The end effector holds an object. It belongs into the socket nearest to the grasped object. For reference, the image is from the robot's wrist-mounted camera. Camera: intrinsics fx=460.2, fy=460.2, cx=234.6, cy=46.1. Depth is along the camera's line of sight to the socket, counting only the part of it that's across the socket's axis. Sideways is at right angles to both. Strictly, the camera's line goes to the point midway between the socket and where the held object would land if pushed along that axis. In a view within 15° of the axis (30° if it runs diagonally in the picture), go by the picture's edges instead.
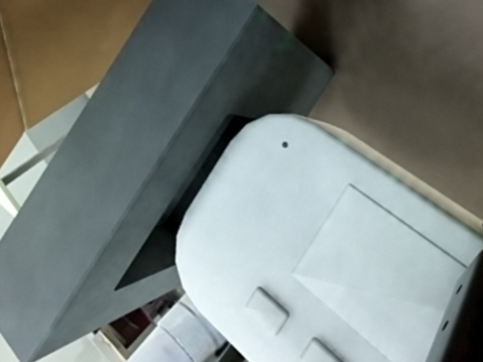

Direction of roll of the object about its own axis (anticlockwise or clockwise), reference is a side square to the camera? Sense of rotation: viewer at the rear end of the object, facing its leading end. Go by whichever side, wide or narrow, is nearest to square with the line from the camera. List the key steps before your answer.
Across its leading end, its midline runs from (210, 219) to (269, 126)
Square to the camera, that would run from (205, 219) to (272, 128)
So it's rolled about 15° anticlockwise
Answer: anticlockwise

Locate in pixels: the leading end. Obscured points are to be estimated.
(239, 173)

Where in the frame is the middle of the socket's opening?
(209, 195)

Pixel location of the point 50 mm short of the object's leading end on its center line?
(351, 261)

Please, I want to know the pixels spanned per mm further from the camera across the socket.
0.8

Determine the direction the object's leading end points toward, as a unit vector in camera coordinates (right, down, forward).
[-0.76, -0.49, 0.43]

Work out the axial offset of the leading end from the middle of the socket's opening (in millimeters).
5.2 mm

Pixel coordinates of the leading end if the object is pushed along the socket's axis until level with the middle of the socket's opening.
(229, 165)

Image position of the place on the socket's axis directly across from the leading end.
(219, 204)
